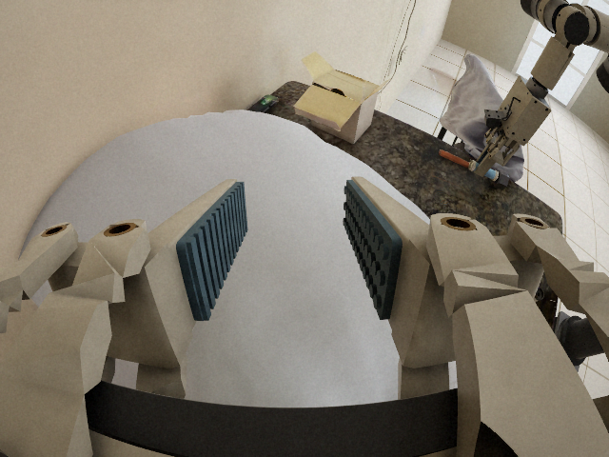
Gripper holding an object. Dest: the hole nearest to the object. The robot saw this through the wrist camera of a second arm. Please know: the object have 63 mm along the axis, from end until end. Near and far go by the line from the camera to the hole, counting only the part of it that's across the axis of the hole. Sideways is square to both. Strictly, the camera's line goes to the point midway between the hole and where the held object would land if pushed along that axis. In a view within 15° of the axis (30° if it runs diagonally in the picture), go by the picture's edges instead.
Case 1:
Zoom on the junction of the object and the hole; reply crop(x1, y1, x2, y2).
crop(430, 120, 530, 220)
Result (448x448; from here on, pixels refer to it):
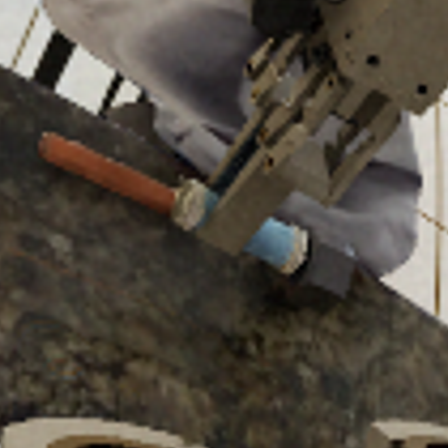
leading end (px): (294, 252)
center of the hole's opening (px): (299, 261)
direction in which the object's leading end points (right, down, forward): [0.95, 0.30, -0.08]
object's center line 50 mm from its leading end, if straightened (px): (199, 210)
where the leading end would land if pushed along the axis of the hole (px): (299, 254)
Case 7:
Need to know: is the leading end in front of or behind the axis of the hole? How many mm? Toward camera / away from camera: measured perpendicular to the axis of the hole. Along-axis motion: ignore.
Can't tell exactly from this view: probably between 10.0 mm in front and 10.0 mm behind. I'd look again from closer, or from another side.
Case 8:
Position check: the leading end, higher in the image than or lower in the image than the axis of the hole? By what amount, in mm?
higher, 2.7 mm
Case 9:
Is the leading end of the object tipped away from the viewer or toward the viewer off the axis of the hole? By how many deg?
away, 6 degrees
